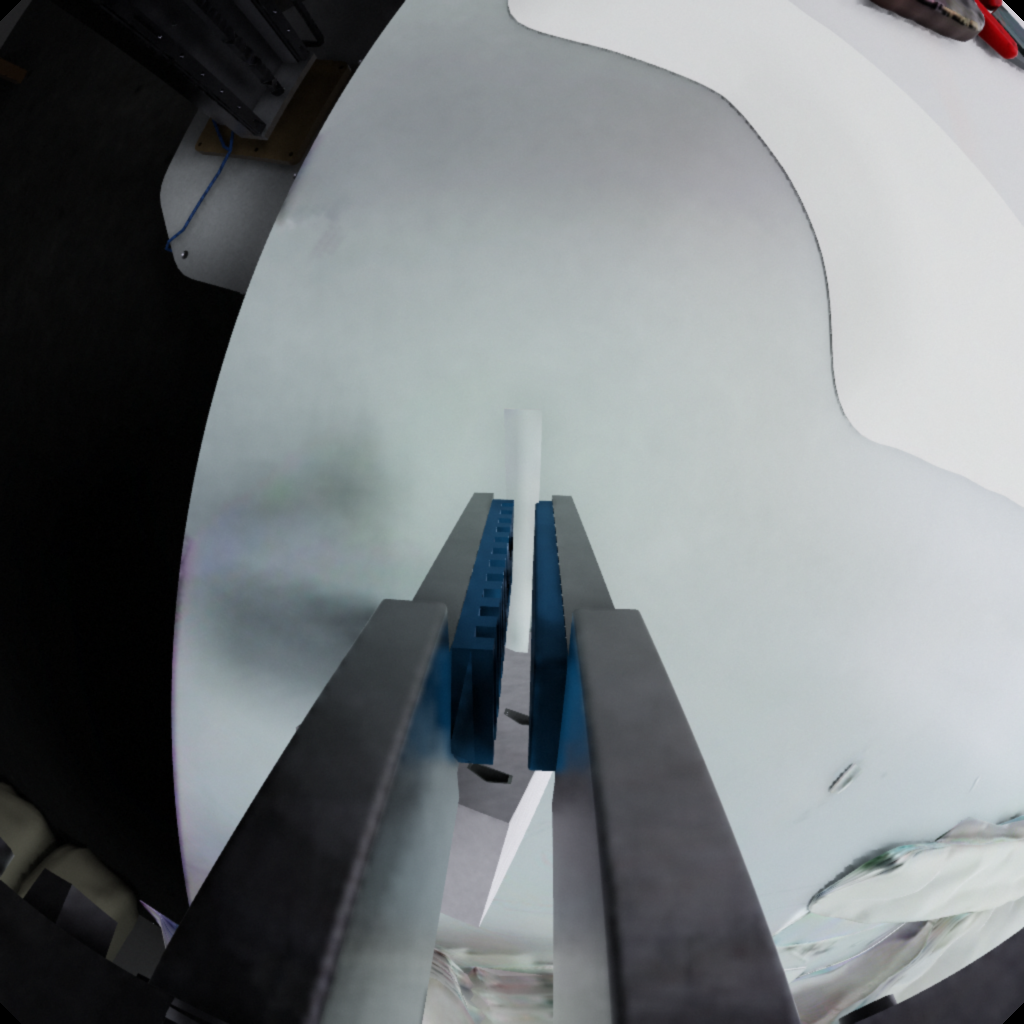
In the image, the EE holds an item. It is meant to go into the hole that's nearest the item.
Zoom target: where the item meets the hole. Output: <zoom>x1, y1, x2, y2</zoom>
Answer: <zoom>360, 470, 680, 790</zoom>
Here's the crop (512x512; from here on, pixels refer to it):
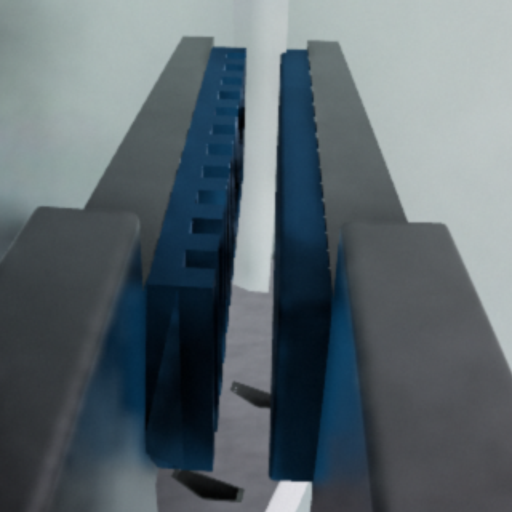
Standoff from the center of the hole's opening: 16 mm
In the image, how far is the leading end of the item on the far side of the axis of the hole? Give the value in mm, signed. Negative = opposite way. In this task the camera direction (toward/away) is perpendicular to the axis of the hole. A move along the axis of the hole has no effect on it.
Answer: 2
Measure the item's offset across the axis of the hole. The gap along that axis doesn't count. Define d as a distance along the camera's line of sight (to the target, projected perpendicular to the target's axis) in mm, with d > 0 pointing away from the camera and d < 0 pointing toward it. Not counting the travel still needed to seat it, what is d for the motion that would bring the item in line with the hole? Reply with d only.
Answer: -2
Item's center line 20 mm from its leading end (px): [253, 148]
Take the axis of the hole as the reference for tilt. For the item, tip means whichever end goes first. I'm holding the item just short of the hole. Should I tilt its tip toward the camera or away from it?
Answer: Toward the camera.
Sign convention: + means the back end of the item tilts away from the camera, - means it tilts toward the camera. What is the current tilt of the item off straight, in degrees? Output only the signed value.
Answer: -7
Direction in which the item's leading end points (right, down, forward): [-0.02, 0.94, 0.33]
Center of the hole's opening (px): [259, 398]
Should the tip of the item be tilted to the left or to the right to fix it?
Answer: The tip should be tilted to the left.
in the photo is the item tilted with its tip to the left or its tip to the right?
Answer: right
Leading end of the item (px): [250, 287]
